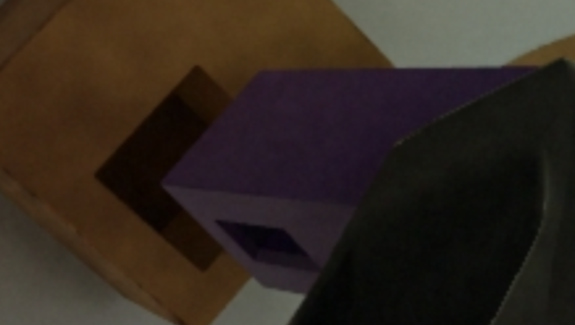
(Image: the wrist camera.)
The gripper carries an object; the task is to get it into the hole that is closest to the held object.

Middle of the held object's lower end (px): x=255, y=178
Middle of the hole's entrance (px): x=200, y=169
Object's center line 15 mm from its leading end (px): x=316, y=183
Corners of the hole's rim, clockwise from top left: x=196, y=63, x=300, y=163, x=203, y=273, x=92, y=175
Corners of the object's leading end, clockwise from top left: x=253, y=72, x=345, y=173, x=256, y=282, x=155, y=182
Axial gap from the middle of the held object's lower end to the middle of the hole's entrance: 21 mm
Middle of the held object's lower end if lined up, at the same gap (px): x=252, y=182
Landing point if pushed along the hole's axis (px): x=202, y=165

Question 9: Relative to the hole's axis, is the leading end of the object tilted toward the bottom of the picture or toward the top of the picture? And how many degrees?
4 degrees down

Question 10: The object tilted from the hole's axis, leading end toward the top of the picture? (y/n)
No

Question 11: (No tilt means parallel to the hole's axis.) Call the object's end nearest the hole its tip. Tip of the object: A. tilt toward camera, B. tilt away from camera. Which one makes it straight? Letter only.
B

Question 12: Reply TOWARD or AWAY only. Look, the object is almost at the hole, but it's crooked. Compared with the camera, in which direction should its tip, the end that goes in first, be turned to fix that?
AWAY
